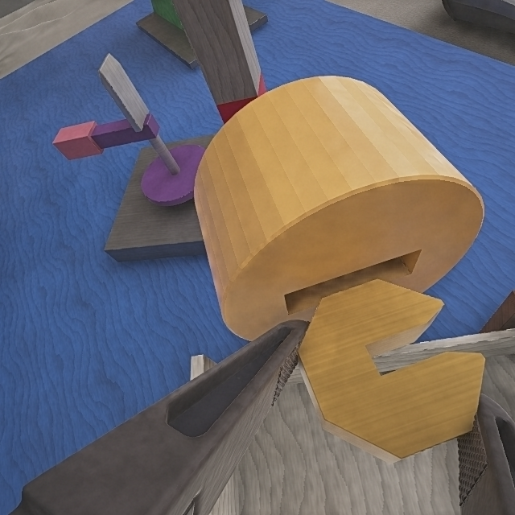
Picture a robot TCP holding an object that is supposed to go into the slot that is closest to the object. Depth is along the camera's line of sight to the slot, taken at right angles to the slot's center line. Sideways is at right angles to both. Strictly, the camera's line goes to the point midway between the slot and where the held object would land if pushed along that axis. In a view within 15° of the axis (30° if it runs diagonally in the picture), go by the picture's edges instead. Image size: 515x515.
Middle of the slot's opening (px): (351, 283)
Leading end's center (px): (347, 298)
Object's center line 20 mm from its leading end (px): (379, 356)
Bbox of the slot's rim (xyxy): [284, 248, 422, 315]
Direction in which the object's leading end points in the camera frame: [-0.30, -0.75, 0.59]
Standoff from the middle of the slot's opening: 4.4 mm
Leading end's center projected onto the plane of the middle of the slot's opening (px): (341, 287)
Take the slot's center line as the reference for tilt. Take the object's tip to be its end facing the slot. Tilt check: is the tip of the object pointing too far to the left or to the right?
left
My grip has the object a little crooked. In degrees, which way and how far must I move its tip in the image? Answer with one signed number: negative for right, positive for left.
-2°
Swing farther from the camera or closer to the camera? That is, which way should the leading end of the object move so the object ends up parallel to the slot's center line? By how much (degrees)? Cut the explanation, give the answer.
0 degrees
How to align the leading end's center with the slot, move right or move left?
Right
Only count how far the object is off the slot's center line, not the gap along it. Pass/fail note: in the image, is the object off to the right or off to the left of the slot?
Off to the left
